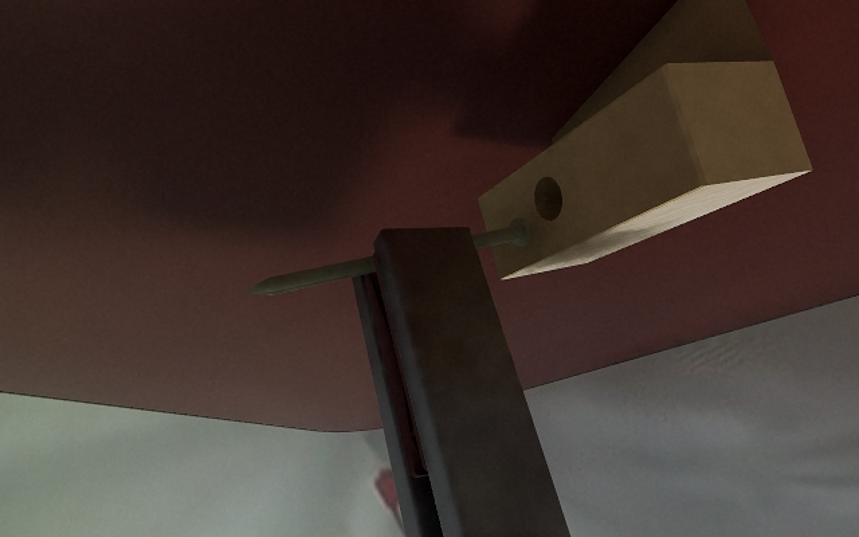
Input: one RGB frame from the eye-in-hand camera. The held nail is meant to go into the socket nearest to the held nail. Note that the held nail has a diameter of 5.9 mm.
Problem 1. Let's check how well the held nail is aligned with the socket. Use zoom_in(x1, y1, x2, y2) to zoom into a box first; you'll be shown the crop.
zoom_in(420, 140, 590, 310)
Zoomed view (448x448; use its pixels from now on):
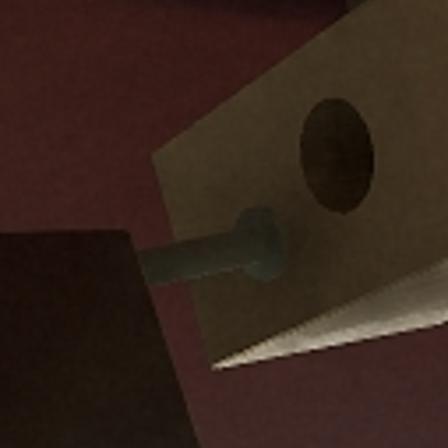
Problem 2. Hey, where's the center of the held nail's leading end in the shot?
[265, 242]
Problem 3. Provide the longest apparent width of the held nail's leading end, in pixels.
73 px
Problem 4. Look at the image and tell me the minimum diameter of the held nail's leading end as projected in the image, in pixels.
47 px
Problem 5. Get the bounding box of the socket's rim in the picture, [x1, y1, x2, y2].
[300, 97, 373, 213]
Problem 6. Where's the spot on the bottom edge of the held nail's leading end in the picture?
[272, 279]
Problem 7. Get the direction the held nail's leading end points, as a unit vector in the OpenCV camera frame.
[0.83, -0.19, 0.51]
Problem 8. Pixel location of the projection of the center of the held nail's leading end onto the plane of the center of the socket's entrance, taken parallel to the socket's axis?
[303, 236]
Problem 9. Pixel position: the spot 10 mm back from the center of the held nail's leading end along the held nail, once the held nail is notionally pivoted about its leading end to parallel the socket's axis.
[161, 259]
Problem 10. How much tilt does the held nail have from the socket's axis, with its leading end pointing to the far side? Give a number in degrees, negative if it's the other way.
4
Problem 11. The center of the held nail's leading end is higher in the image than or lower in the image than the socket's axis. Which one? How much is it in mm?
lower, 6 mm
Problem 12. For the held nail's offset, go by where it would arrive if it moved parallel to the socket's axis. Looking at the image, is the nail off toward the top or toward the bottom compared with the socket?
It's off toward the bottom of the image.
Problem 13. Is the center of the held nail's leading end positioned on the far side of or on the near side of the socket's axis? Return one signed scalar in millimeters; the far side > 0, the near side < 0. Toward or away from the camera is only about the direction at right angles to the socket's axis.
6
